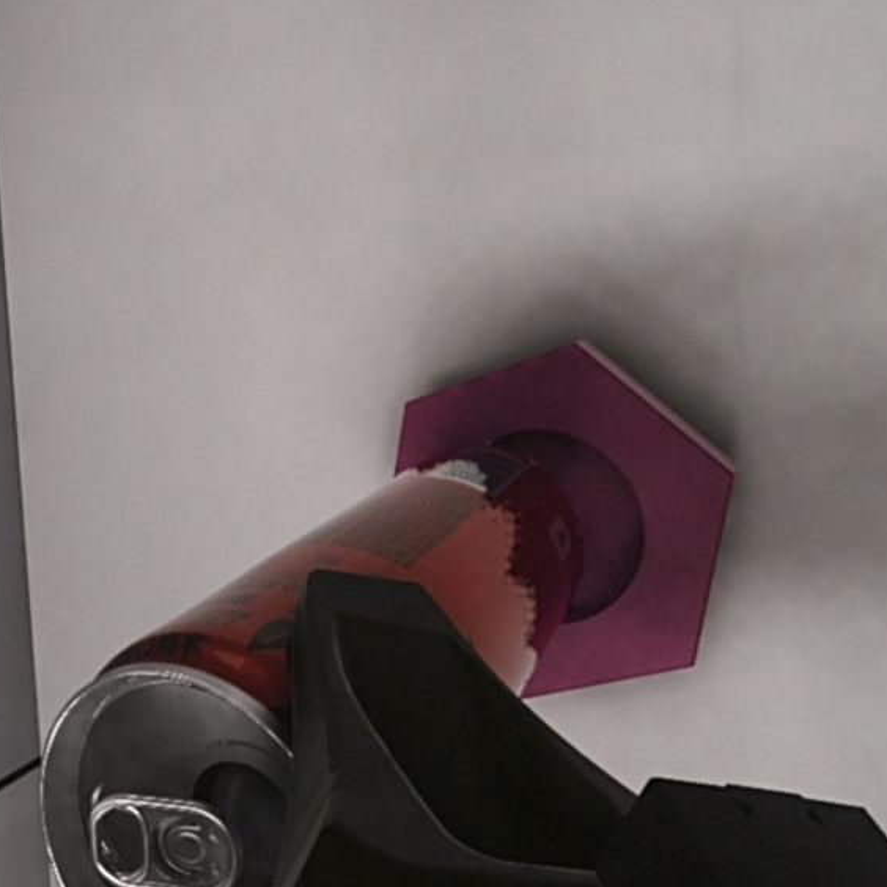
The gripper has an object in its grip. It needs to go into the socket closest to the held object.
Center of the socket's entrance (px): (541, 527)
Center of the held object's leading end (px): (491, 534)
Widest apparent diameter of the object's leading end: 187 px
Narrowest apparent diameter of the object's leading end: 165 px
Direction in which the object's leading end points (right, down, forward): [0.43, -0.14, 0.89]
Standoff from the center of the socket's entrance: 12 mm
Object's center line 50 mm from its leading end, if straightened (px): (436, 583)
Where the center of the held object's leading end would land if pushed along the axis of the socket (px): (501, 524)

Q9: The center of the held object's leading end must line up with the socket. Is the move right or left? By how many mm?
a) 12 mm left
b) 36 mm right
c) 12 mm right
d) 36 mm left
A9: c

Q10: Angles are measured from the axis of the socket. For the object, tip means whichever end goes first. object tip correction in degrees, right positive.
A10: -2

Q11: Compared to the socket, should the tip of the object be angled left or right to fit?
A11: Left.

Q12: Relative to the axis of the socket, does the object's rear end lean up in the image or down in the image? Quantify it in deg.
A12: Down, 4 deg

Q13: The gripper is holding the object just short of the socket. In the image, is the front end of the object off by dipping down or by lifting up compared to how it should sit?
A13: up
